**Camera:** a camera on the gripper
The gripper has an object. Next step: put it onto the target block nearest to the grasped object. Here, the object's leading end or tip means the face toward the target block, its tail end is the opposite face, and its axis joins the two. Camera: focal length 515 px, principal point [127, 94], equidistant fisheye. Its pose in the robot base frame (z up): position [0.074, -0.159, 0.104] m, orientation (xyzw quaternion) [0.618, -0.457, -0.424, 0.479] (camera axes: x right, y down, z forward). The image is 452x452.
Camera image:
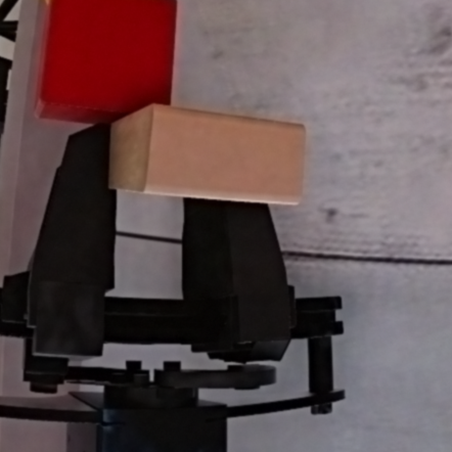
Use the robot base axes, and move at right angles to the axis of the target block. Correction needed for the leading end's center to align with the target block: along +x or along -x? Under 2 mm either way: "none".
none
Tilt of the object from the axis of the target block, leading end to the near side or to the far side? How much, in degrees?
0°
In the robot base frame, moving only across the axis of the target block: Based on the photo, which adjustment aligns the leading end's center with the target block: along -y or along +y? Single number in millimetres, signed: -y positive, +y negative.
-16.3
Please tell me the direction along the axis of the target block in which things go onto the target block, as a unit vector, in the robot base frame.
[0.00, 0.00, -1.00]
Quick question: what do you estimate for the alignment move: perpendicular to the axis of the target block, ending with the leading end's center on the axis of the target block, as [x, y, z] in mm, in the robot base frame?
[0.2, 16.3, 0.0]
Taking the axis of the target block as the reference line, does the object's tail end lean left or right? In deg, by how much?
Left, 1°
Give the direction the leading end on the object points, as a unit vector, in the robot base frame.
[0.01, -0.01, -1.00]
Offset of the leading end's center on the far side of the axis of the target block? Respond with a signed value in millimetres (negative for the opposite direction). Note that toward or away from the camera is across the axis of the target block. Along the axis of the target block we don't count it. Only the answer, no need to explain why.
3.7
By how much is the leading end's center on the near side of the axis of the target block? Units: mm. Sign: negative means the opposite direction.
-3.7
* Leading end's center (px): [158, 133]
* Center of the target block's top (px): [95, 118]
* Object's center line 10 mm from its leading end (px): [154, 173]
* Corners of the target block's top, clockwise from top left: [38, 102], [171, 118], [139, 129], [32, 117]
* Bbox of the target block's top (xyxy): [32, 102, 171, 129]
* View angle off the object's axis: 84°
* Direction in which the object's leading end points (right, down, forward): [0.10, -0.98, 0.18]
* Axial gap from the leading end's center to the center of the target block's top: 2.1 mm
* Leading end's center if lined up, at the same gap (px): [94, 126]
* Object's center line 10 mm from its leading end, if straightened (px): [155, 173]
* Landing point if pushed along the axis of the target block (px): [159, 125]
